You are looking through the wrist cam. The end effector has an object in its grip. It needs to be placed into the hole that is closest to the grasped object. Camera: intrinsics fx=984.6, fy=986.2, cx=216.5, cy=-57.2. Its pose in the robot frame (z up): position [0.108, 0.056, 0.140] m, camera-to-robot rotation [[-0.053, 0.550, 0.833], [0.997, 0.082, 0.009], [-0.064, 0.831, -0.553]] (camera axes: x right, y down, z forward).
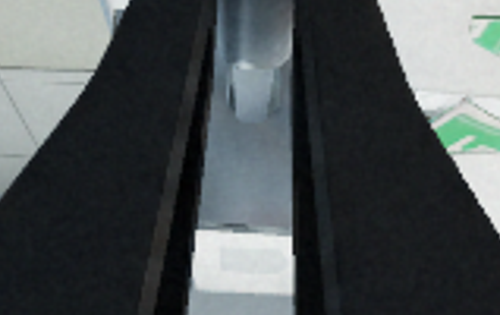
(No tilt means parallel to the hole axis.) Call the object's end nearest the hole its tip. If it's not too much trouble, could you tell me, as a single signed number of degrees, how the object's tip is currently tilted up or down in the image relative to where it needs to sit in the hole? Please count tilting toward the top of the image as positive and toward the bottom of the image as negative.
-10°

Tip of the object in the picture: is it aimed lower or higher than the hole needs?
lower

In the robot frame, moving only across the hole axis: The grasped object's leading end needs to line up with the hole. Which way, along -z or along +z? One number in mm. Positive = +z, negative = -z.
-6

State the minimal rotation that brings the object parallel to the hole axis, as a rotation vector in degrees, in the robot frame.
[-1, 10, 1]

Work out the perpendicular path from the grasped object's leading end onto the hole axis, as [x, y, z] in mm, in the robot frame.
[-1.6, -0.1, -5.8]

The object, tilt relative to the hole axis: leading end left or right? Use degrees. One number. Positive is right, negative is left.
-2

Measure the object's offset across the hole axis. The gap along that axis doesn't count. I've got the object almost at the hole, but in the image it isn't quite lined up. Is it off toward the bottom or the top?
bottom

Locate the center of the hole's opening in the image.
x=253, y=87

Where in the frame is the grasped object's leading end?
x=251, y=109

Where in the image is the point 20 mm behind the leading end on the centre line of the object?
x=253, y=66

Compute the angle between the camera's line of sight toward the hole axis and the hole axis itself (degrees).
10 degrees

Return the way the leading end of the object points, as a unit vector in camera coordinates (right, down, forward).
[0.02, 0.47, 0.88]

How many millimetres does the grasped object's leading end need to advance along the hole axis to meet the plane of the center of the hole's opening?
Unclear from nearly end-on: roughly 0 to 19 mm. A side view would help.

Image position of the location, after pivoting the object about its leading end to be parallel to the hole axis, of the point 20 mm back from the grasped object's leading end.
x=250, y=88

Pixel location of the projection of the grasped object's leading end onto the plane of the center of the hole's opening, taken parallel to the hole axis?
x=252, y=119
